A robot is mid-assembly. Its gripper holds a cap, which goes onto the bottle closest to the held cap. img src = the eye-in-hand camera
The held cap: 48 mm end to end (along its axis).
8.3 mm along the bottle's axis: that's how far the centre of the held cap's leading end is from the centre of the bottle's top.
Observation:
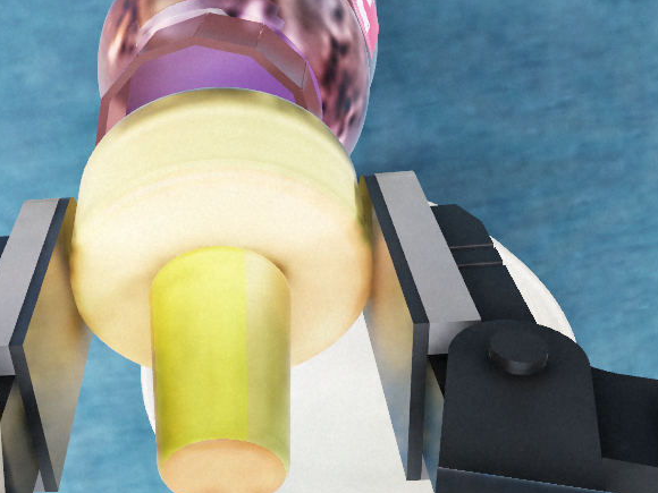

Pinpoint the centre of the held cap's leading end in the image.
(217,199)
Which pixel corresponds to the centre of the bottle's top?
(203,148)
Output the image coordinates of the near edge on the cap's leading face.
(266,87)
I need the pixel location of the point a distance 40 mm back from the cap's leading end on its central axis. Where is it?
(222,418)
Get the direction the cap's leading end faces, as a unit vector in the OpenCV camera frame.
[0.05, -0.68, 0.73]
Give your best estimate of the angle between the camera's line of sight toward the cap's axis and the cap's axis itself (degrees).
40°
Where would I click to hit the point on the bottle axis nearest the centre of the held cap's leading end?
(195,168)
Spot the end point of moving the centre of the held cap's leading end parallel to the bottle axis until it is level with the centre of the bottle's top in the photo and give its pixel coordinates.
(223,177)
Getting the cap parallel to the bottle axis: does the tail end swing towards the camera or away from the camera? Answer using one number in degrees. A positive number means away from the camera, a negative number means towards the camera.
-12
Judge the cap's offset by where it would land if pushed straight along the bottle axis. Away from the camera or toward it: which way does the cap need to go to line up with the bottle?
toward
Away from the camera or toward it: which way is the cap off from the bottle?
away
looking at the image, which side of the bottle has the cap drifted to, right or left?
right
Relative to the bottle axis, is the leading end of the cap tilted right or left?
Left
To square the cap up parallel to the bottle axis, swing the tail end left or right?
Left
